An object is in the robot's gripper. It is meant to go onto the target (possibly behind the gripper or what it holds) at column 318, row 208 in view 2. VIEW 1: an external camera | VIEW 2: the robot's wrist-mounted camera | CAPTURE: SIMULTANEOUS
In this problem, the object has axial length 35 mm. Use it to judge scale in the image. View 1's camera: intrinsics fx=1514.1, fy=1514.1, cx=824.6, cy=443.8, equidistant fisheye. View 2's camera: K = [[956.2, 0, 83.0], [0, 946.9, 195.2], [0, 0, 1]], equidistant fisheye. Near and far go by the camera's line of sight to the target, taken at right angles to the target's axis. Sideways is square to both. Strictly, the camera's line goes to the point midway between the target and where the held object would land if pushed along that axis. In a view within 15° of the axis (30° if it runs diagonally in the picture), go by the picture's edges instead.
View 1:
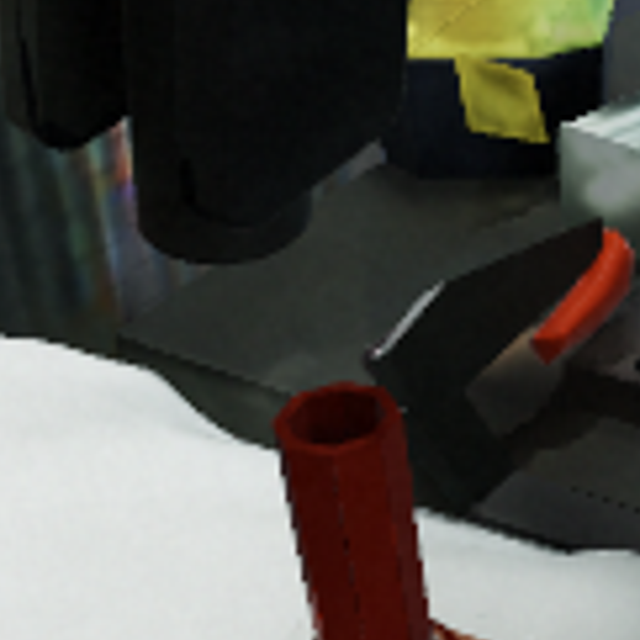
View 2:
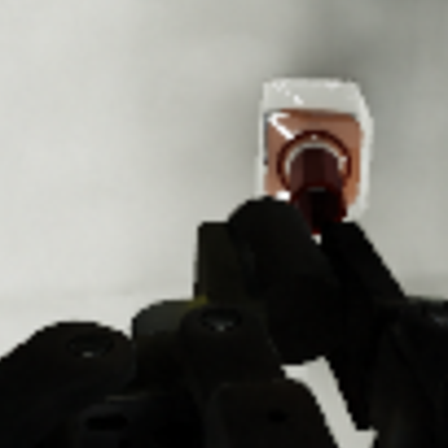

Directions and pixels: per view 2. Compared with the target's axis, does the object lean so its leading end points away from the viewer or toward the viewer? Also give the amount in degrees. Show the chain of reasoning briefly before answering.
Leading end at [264, 236]
30 mm back along its center line: [294, 308]
If it were straight, that would be at [259, 299]
The difference has a component of 11.1 px away from the viewer
At about 5.56 px/mm, that's 11.1 / 5.56 = 2.0 mm
Its rear end leans asin(2.0 / 30) = 4° that way, so its leading end points toward the viewer
Answer: 4° toward
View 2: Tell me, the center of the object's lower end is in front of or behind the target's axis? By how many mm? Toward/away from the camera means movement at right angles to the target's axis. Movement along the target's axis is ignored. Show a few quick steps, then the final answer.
View 2: leading end at [264, 236], target at [318, 208]
View 1: leading end at [224, 213], target at [336, 417]
Let g be the gap along the axis, d the offset away from view 2's camera, and s the offset to the right in view 2
s ≈ -10.8 mm
In view 2 it looks 4.5 mm out along the axis: 0.32 g + 0.94 d + 0.08 s = 4.5
In view 1 it looks 20.4 mm out along the axis: 0.84 g - 0.42 d - 0.35 s = 20.4
Solving: g = 19.3 mm, d = -0.9 mm
Answer: 0.9 mm in front
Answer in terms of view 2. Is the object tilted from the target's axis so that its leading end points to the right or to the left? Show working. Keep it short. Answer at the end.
Leading end at [264, 236]
30 mm back along its center line: [294, 308]
If it were straight, that would be at [259, 299]
The difference has a component of 35.0 px to the right
At about 6.12 px/mm, that's 35.0 / 6.12 = 5.7 mm
Its rear end leans asin(5.7 / 30) = 11° that way, so its leading end points to the left
Answer: left
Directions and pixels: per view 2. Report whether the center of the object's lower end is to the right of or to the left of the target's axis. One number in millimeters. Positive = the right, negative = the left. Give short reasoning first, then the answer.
Leading end at [264, 236], target at [318, 208]
Gap along the axis ≈ 19.4 mm
Pushed straight on, it lands at [266, 204]
Its miss has a component of 51.3 px to the left
Scale that way ≈ 4.73 px/mm
Offset = 51.3 / 4.73 = 10.8 mm
Answer: -10.8
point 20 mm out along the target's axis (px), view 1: [309, 229]
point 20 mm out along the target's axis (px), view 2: [320, 241]
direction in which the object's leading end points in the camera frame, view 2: [0.01, -0.36, 0.93]
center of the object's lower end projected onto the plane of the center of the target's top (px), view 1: [254, 388]
